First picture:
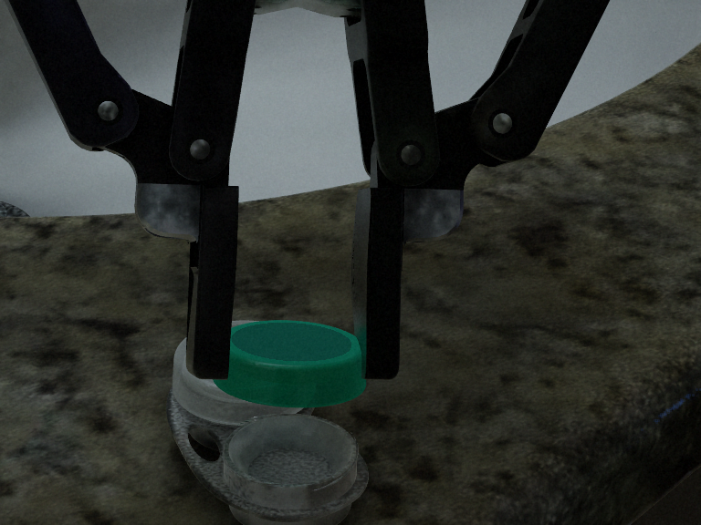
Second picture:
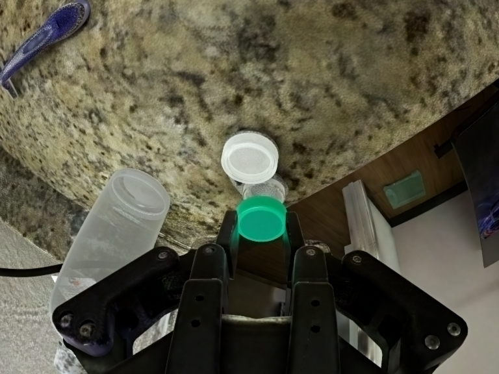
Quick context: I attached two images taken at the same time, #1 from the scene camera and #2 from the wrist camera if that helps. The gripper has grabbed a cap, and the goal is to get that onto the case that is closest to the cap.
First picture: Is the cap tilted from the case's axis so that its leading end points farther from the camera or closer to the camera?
Closer
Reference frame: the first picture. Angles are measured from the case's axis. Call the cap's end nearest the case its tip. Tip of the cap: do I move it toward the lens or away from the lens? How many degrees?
Away from the lens, 12°
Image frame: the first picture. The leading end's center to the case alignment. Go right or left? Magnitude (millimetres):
0 mm
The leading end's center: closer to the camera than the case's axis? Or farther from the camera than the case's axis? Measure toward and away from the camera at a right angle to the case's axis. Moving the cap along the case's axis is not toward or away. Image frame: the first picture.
Farther
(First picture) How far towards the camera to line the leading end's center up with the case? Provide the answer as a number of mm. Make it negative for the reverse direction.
+2
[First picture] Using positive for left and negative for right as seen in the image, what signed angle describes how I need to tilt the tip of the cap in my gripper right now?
-3°
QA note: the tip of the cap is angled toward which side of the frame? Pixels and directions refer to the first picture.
Left
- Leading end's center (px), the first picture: (289, 381)
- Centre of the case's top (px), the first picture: (290, 448)
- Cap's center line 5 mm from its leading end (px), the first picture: (290, 358)
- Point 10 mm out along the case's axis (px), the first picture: (290, 407)
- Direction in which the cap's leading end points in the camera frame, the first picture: [-0.06, 0.96, 0.29]
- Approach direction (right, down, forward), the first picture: [-0.02, 0.87, 0.48]
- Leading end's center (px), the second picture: (261, 215)
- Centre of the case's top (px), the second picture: (263, 197)
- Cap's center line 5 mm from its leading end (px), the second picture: (261, 221)
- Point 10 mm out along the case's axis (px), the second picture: (262, 210)
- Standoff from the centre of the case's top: 15 mm
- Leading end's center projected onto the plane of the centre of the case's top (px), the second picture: (263, 196)
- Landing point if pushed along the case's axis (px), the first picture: (288, 444)
